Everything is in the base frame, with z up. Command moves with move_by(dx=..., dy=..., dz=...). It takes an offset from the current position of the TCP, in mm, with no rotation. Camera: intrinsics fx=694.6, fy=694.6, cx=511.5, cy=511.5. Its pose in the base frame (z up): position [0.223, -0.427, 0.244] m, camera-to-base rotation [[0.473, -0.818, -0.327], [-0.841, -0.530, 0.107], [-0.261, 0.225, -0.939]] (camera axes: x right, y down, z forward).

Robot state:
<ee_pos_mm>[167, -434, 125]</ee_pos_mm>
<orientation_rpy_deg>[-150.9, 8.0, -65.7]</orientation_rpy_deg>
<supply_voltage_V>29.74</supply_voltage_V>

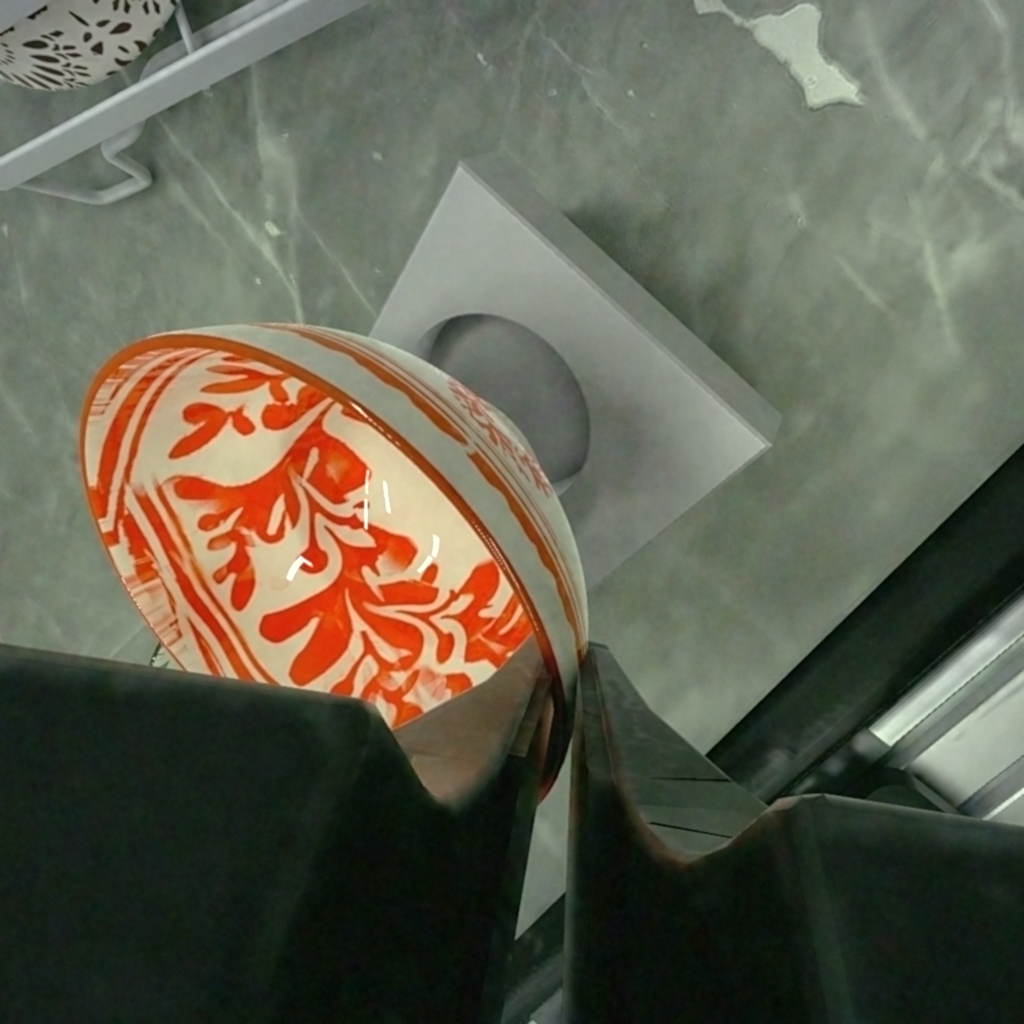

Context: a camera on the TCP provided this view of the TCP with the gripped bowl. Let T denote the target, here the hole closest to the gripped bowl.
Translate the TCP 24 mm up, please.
move_by(dx=0, dy=0, dz=24)
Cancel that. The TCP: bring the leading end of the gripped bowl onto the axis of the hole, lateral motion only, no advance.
move_by(dx=13, dy=1, dz=5)
